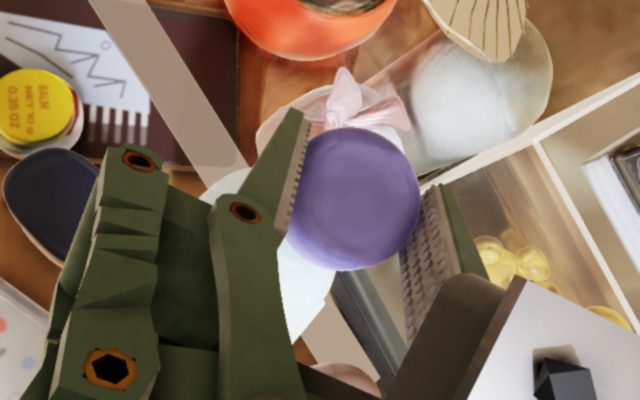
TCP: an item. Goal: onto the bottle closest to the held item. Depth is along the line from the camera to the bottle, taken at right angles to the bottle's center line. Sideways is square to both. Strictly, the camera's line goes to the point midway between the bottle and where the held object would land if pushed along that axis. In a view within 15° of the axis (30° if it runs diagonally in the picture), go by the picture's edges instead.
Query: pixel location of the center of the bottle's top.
(300, 225)
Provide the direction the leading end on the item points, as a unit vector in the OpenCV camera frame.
[-0.25, 0.17, 0.95]
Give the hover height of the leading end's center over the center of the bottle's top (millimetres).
28.8
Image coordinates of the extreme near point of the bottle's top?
(254, 251)
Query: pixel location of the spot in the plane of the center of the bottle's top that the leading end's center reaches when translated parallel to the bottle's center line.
(310, 221)
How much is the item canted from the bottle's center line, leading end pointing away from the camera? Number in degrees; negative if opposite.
7
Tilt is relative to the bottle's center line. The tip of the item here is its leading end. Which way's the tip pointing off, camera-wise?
Away from the camera.
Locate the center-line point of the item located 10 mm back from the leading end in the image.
(350, 197)
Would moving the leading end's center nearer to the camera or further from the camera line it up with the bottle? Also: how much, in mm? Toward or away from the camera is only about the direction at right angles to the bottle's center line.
4.3 mm nearer
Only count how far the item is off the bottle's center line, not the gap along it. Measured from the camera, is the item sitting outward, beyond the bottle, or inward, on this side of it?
Outward
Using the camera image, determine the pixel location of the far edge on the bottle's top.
(342, 201)
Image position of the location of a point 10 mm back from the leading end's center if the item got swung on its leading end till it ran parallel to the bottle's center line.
(354, 196)
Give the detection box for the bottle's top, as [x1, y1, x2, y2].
[247, 174, 349, 279]
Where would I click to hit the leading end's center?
(341, 203)
